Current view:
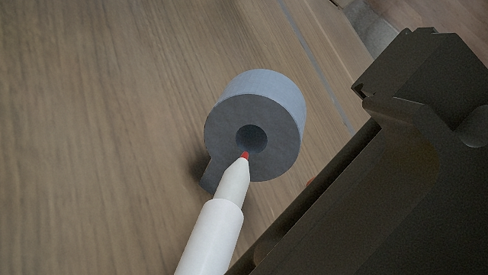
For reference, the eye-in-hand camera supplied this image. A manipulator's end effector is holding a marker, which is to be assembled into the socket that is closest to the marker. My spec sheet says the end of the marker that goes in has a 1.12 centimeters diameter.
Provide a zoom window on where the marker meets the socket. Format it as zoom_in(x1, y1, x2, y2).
zoom_in(180, 100, 310, 230)
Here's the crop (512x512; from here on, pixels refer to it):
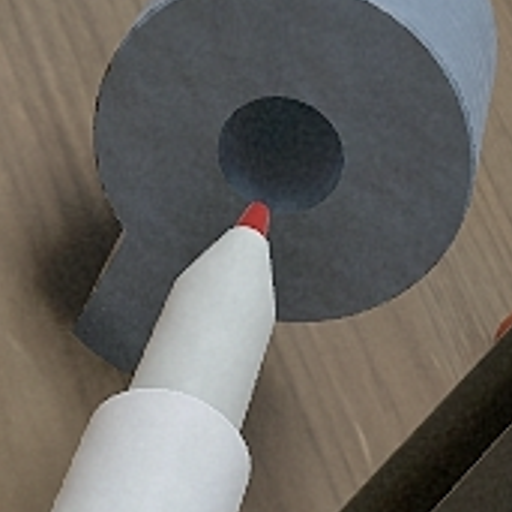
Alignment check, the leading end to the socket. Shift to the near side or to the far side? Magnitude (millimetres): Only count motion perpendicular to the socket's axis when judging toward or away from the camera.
0.3 mm to the near side
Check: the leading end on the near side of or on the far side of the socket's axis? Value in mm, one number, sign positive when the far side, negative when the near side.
0.3
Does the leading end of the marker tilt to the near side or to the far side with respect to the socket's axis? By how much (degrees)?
10.5° to the near side
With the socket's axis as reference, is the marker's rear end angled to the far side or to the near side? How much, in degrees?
10.5° to the far side
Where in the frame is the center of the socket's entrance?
(280,155)
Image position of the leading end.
(260,206)
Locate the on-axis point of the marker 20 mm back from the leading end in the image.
(215,324)
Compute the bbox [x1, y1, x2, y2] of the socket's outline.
[217, 96, 344, 213]
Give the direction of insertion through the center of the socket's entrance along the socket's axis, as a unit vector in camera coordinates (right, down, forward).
[0.18, -0.42, 0.89]
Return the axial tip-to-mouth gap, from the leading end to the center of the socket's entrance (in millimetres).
12.2
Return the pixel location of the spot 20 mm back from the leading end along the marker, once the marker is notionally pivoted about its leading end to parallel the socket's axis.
(224,296)
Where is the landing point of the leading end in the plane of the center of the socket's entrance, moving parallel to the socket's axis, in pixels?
(279,157)
